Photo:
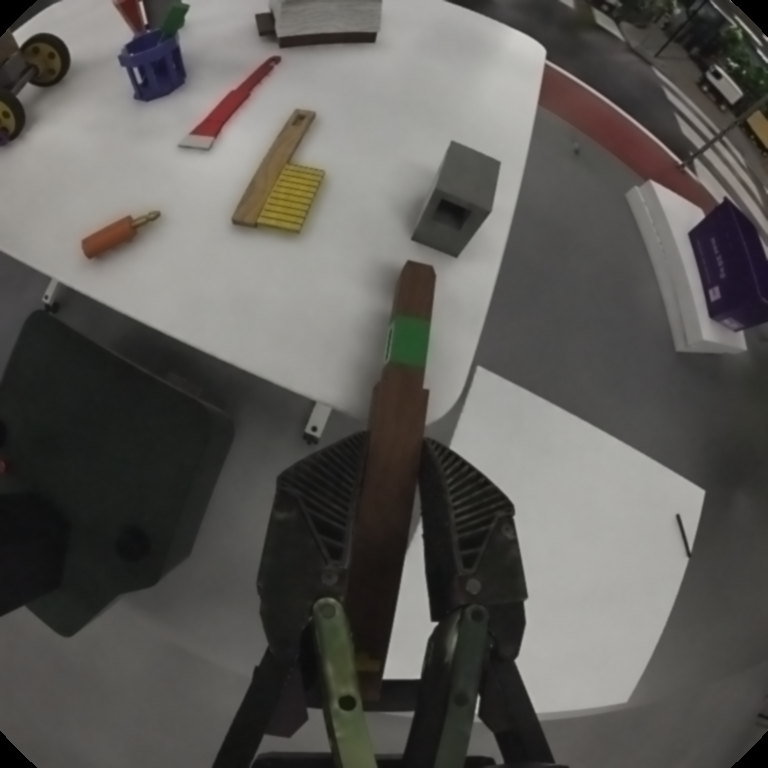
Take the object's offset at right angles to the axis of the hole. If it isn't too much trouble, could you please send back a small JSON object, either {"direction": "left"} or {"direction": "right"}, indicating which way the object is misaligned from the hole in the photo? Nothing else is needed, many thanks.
{"direction": "left"}
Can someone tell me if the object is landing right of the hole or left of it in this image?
It's landing left of it.
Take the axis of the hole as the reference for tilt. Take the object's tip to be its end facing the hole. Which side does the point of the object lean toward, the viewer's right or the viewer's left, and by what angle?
The viewer's left, 9°
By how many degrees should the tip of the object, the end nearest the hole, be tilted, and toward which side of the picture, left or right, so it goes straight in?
9° to the right
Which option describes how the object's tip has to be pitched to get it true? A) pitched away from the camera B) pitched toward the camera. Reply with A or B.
A
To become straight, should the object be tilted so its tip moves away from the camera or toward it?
It should be tilted so its tip moves away from the camera.
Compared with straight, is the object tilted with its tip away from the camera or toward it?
It's tilted with its tip toward the camera.
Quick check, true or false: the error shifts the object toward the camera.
False
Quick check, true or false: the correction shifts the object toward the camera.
True
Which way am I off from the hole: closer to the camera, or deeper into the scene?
Deeper into the scene.
